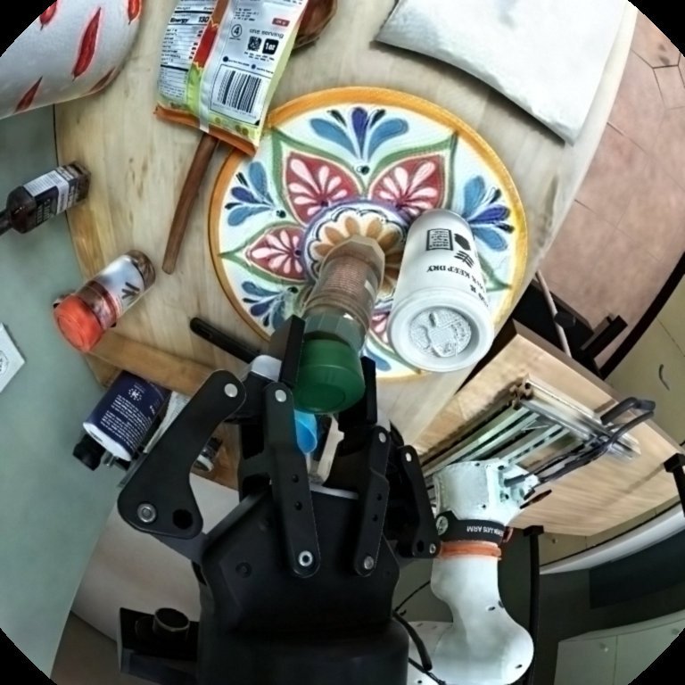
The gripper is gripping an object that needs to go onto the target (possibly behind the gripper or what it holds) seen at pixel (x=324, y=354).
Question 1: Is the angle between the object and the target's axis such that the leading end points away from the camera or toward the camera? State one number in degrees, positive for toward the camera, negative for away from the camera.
0

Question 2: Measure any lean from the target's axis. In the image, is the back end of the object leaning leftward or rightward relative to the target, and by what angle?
Rightward, 15°

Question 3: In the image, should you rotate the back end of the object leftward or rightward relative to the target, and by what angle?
Leftward, 15°

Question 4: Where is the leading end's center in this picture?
(320, 367)

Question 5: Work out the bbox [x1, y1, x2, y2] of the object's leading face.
[280, 339, 361, 390]

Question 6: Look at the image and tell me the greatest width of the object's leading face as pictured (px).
81 px

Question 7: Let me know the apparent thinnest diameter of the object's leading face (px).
51 px

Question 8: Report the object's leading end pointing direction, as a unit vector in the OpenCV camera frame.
[-0.06, -0.72, 0.69]

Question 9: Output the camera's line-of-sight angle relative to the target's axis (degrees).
46°

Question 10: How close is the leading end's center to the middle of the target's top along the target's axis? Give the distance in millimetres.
9.1 mm

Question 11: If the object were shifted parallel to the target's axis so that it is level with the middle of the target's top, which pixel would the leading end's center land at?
(325, 354)

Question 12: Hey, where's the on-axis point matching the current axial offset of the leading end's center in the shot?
(320, 366)
